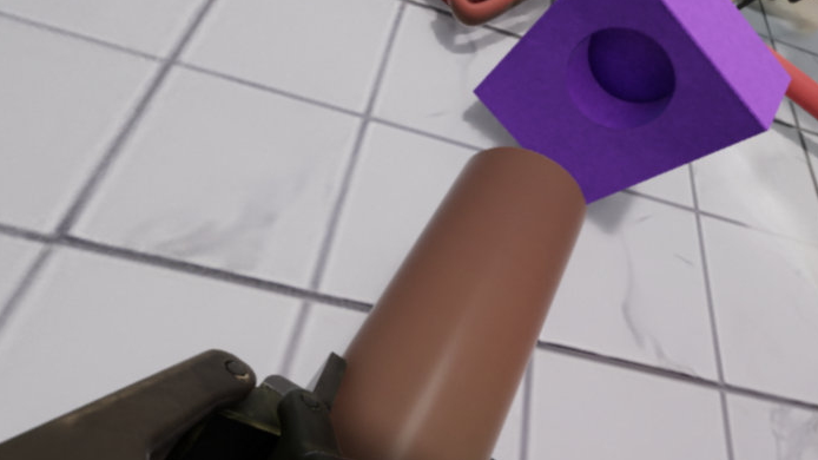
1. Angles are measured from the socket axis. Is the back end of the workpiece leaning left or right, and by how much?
Right, 10°
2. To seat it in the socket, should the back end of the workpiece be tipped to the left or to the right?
left
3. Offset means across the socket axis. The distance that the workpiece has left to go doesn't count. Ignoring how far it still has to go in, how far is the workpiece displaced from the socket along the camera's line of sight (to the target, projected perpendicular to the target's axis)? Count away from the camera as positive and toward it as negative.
+5 mm
